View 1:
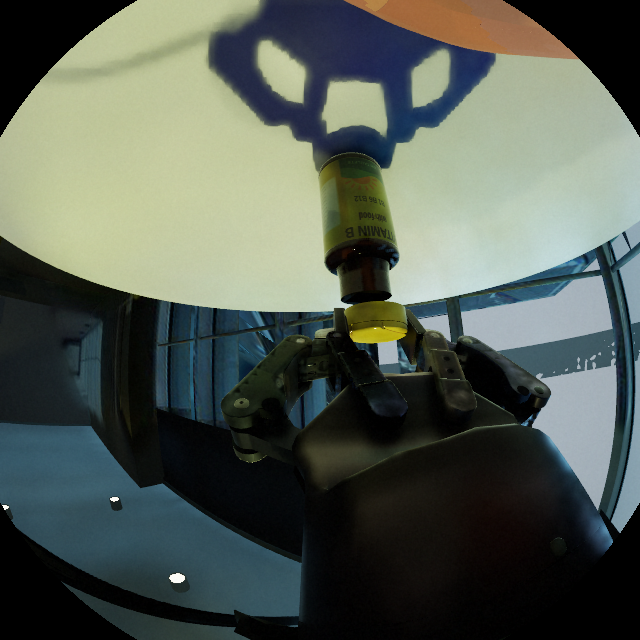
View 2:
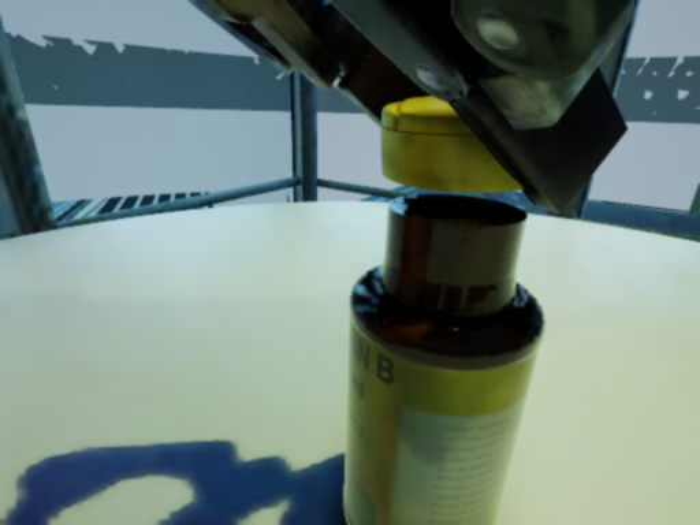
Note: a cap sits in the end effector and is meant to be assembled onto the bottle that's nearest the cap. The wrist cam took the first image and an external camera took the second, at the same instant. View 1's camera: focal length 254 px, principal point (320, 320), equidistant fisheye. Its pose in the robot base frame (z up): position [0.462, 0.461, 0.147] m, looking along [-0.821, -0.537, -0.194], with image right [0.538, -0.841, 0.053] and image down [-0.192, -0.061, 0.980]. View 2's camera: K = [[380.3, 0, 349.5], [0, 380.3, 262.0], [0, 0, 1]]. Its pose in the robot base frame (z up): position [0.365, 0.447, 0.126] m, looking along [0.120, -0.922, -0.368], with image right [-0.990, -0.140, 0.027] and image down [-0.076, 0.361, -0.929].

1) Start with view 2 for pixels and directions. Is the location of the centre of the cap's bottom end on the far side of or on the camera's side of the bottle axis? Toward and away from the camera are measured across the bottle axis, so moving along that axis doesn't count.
Far side

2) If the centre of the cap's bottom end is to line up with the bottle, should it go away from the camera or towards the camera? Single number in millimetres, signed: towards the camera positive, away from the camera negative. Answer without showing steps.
7.6
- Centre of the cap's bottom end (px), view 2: (460, 171)
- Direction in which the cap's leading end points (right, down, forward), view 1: [0.00, -0.96, 0.27]
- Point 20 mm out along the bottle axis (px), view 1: (369, 330)
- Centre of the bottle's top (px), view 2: (454, 207)
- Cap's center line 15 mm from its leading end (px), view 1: (376, 334)
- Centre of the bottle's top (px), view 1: (366, 298)

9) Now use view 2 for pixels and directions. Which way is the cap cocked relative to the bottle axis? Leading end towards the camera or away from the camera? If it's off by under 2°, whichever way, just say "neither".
Away
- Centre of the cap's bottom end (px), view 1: (374, 311)
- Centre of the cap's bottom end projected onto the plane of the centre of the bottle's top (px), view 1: (373, 300)
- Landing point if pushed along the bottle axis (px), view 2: (456, 201)
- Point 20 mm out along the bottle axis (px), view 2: (466, 118)
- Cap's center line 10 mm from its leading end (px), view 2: (464, 129)
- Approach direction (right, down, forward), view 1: [-0.05, -0.98, 0.19]

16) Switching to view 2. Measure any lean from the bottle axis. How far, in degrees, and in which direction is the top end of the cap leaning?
2° to the left

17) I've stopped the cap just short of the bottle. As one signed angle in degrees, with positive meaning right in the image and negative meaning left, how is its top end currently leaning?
-2°
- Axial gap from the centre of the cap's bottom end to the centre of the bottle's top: 7.7 mm

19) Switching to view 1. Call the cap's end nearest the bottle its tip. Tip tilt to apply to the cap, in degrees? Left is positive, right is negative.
+2°
